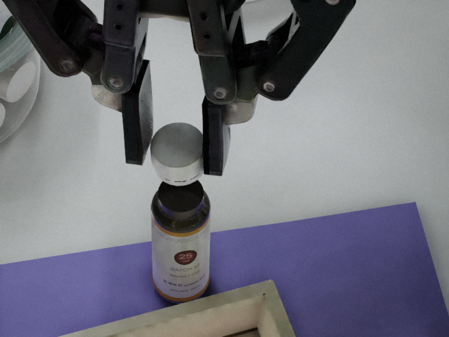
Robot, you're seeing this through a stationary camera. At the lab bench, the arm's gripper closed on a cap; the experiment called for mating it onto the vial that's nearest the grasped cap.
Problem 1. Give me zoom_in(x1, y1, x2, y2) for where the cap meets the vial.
zoom_in(130, 140, 240, 250)
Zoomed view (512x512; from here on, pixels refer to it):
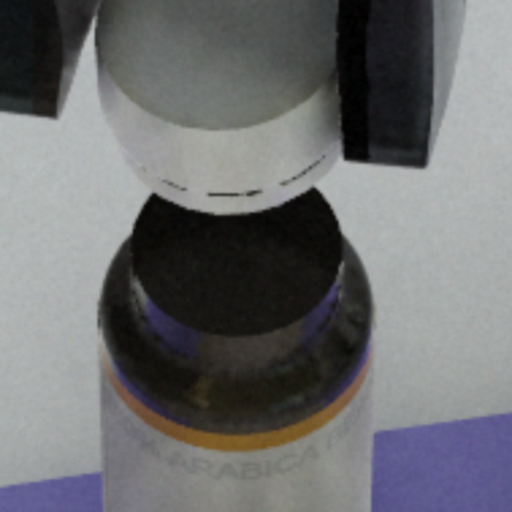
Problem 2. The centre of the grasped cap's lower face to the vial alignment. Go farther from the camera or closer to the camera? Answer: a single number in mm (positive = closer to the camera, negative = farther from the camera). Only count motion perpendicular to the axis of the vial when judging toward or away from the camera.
2.3
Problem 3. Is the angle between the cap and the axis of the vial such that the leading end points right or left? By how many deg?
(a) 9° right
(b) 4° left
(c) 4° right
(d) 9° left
c
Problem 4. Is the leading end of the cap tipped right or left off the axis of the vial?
Right
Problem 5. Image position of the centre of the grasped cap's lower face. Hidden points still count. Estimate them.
(233, 110)
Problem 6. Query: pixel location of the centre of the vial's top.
(236, 246)
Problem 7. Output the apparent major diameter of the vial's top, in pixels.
214 px
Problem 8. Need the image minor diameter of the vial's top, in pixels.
177 px
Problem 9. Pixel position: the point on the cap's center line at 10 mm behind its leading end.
(225, 45)
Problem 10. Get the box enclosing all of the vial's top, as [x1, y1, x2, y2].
[129, 157, 343, 335]
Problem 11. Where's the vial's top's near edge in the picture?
(236, 336)
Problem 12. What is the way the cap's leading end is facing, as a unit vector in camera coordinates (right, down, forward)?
[0.05, 0.54, 0.84]
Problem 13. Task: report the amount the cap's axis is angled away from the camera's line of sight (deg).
33°
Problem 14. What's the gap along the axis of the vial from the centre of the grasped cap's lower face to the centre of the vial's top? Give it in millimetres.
17.1 mm
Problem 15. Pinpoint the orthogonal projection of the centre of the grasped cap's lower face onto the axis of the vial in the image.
(236, 133)
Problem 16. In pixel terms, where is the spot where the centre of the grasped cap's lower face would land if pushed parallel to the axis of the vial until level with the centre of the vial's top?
(234, 223)
